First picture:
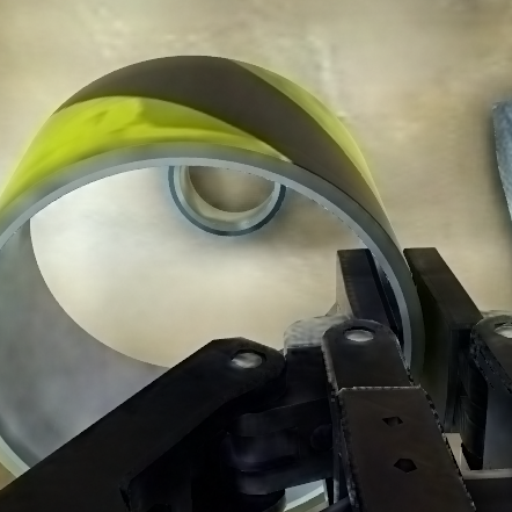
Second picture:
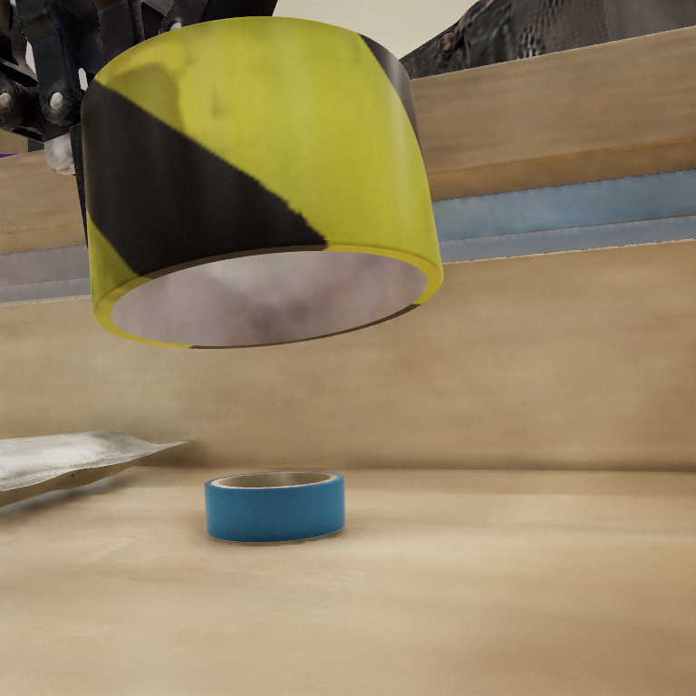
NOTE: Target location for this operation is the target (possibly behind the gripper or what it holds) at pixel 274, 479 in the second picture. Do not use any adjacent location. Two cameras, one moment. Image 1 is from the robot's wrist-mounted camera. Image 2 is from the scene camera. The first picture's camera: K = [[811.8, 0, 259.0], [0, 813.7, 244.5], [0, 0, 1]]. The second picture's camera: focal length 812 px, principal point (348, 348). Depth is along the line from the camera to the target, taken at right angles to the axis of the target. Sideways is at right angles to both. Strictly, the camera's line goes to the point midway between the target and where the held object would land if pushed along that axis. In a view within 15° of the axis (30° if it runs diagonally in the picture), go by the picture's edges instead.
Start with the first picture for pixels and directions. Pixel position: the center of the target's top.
(226, 179)
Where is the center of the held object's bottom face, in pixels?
(197, 235)
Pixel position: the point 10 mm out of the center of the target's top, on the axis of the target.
(221, 189)
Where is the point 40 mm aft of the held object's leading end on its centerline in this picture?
(191, 328)
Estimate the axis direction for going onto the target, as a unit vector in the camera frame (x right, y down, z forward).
[0.12, -0.34, 0.93]
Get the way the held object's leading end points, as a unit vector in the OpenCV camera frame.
[-0.04, -0.46, 0.89]
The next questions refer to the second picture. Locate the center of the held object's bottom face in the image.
(272, 306)
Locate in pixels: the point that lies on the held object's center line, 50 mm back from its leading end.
(251, 125)
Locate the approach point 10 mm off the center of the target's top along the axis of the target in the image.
(273, 438)
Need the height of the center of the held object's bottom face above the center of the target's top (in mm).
43.0 mm
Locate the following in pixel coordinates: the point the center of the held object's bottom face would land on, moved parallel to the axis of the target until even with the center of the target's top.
(279, 478)
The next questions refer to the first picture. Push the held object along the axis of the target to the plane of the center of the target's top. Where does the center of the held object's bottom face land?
(225, 185)
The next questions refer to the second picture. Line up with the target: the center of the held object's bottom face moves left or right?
Left
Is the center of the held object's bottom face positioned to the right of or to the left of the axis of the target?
Right
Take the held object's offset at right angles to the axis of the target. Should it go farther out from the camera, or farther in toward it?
Farther in toward the camera, 1.3 mm.
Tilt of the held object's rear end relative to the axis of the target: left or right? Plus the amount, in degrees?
Left, 4°
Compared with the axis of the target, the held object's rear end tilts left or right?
Left
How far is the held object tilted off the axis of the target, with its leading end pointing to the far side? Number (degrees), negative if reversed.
-11
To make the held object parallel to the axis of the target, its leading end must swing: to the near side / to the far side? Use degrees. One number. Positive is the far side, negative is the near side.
11
